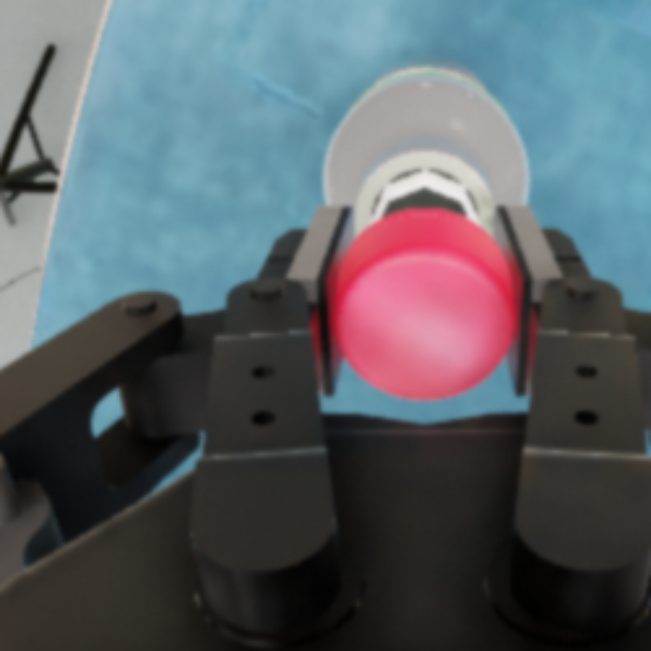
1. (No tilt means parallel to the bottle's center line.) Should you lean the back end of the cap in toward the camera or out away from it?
toward
